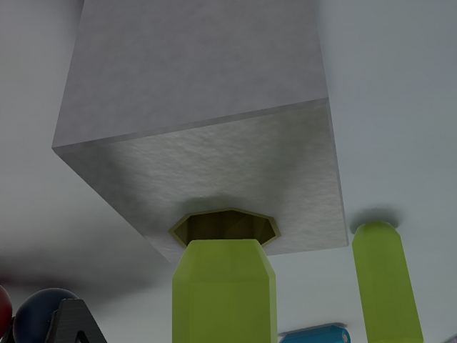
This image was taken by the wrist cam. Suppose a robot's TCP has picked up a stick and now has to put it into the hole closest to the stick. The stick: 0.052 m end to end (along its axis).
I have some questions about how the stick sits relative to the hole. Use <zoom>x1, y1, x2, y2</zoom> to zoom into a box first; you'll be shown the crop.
<zoom>90, 83, 350, 343</zoom>
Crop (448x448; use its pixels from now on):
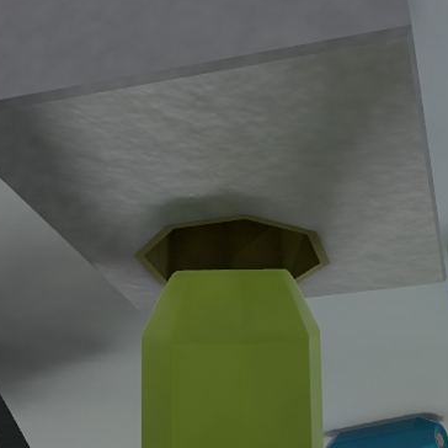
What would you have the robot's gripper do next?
Tilt the stick's tail end 24° nearer to the camera, pivoting on its leading end. Shift the stick 6.5 mm further from the camera. Then push it straight in.
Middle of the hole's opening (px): (233, 259)
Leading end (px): (231, 269)
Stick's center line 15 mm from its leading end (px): (233, 408)
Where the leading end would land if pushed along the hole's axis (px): (230, 235)
